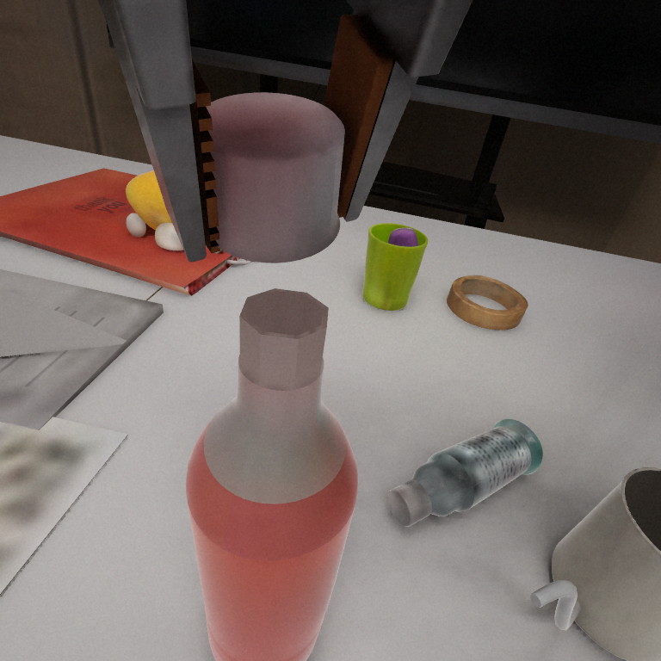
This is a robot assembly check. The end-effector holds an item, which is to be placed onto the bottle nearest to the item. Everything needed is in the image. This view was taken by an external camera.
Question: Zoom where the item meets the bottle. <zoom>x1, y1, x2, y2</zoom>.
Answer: <zoom>30, 0, 440, 410</zoom>
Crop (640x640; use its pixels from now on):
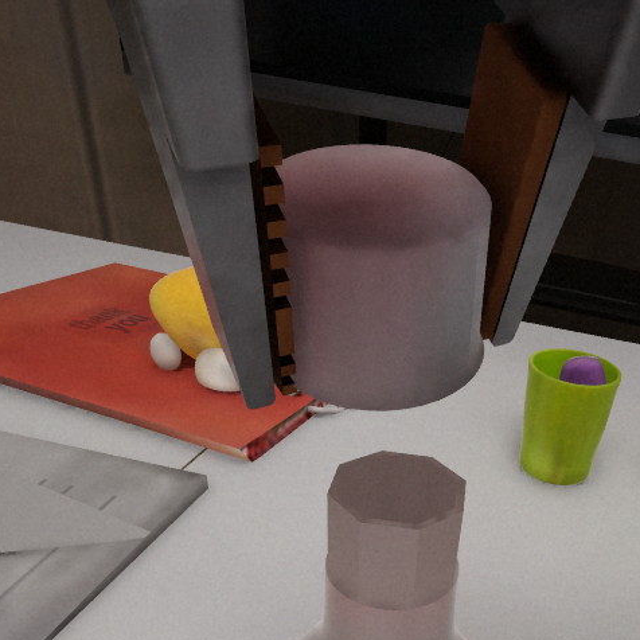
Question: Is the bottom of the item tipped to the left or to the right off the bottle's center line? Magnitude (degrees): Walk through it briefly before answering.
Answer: Bottom at [379, 342]
20 mm back along its center line: [374, 207]
If it were straight, that would be at [386, 197]
The difference has a component of 10.1 px to the left
At about 7.85 px/mm, that's 10.1 / 7.85 = 1.3 mm
Its back end leans asin(1.3 / 20) = 4° that way, so its bottom points to the right
So: right, 4 degrees
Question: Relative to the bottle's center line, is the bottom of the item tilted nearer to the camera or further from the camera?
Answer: further
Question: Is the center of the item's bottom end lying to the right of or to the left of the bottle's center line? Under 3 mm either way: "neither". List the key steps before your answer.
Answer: Bottom at [379, 342], bottle at [399, 486]
Gap along the axis ≈ 25.0 mm
Pushed straight on, it lands at [373, 481]
Its miss has a component of 25.9 px to the left
Scale that way ≈ 5.85 px/mm
Offset = 25.9 / 5.85 = 4.4 mm
So: left
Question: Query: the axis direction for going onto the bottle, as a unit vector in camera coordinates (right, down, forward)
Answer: [-0.12, 0.80, 0.58]
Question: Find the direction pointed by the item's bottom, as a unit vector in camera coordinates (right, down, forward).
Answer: [-0.07, 0.65, 0.75]
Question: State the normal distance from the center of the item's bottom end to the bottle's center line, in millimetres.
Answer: 4.5 mm
